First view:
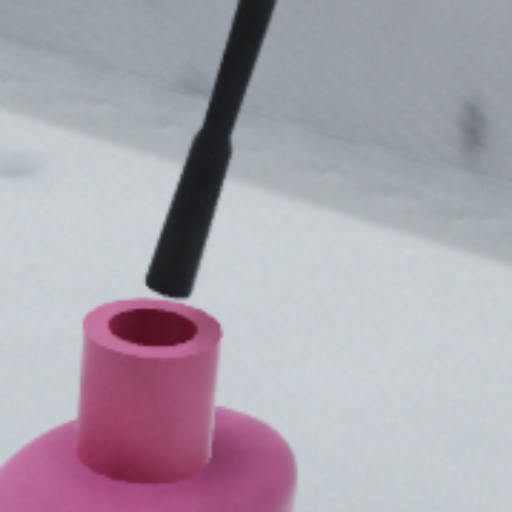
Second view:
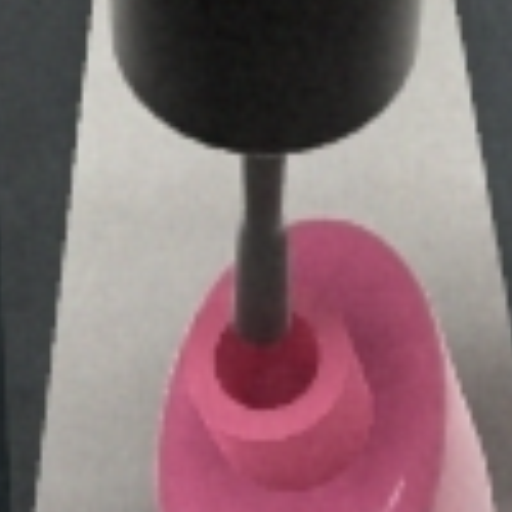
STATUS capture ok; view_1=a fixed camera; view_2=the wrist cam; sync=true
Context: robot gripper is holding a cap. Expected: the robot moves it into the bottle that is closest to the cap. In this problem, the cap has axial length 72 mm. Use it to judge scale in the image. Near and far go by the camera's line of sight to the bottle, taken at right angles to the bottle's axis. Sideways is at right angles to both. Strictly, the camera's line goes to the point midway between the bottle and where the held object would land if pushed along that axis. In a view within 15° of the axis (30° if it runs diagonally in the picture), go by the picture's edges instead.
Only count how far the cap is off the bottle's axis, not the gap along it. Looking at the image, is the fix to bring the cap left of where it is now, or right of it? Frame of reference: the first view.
The fix is to bring it left.
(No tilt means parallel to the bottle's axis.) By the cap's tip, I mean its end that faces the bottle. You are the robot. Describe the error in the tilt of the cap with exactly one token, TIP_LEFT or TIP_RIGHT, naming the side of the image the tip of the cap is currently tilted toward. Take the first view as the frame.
TIP_LEFT
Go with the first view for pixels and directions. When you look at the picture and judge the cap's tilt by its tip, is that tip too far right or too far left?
The tip is too far left.
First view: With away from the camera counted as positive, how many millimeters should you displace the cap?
-1.2 mm
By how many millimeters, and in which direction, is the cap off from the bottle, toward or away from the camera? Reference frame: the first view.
1.2 mm away from the camera
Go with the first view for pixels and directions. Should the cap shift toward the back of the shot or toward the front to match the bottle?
Toward the front
